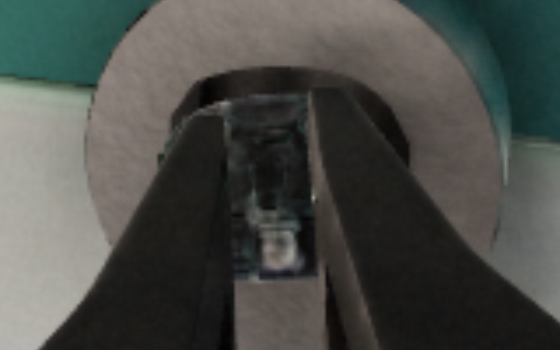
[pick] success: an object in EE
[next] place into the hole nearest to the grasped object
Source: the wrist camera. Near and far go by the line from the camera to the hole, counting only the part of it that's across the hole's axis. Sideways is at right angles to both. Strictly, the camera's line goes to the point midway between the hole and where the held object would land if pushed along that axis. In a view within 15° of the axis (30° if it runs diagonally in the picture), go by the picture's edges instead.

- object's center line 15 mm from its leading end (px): x=279, y=269
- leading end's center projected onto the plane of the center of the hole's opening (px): x=281, y=173
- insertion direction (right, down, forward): [0.23, -0.13, 0.96]
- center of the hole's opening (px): x=285, y=171
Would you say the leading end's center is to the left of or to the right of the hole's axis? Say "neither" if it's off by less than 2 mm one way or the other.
neither
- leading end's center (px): x=273, y=187
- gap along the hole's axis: 4.1 mm
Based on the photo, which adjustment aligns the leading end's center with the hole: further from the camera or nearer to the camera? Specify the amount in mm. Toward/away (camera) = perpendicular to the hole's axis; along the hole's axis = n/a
0.4 mm nearer
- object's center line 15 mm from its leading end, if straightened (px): x=238, y=249
